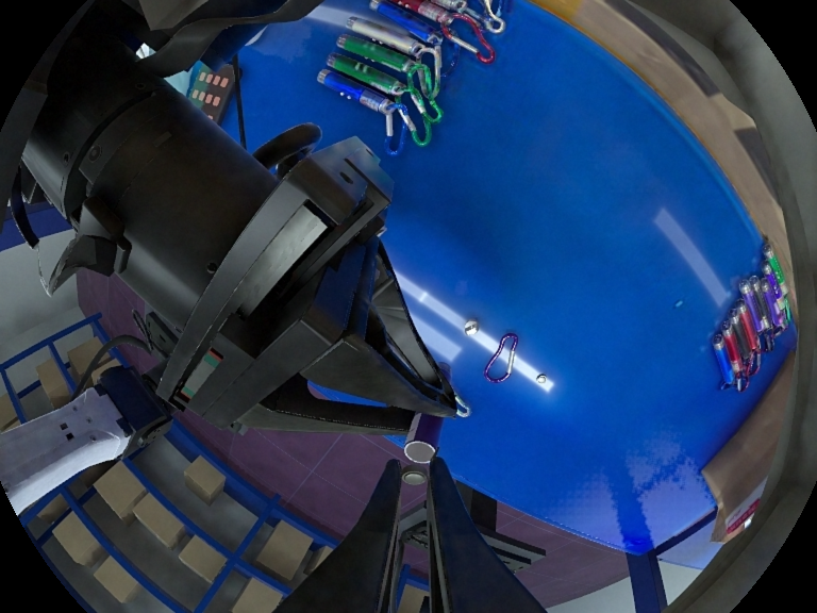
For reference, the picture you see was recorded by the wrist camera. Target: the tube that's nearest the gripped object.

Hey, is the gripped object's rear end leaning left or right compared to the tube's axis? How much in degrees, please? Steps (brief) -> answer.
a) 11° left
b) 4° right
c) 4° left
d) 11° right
Leading end at [414, 471]
10 mm back along its center line: [413, 494]
If it were straight, that would be at [407, 493]
The difference has a component of 6.0 px right
At about 3.11 px/mm, that's 6.0 / 3.11 = 1.9 mm
Its rear end leans asin(1.9 / 10) = 11° that way, so its leading end points left
So: d
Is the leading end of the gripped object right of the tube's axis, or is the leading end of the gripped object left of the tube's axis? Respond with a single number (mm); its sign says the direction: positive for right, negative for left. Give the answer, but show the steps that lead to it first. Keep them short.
Leading end at [414, 471], tube at [420, 452]
Gap along the axis ≈ 11.5 mm
Pushed straight in, it lands at [421, 448]
Its miss has a component of 0.1 px right
Scale that way ≈ 2.67 px/mm
Offset = 0.1 / 2.67 = 0.0 mm
So: 0.0
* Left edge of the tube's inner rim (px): [406, 448]
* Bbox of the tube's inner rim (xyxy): [406, 442, 434, 461]
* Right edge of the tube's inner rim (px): [434, 456]
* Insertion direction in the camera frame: [0.23, -0.33, 0.91]
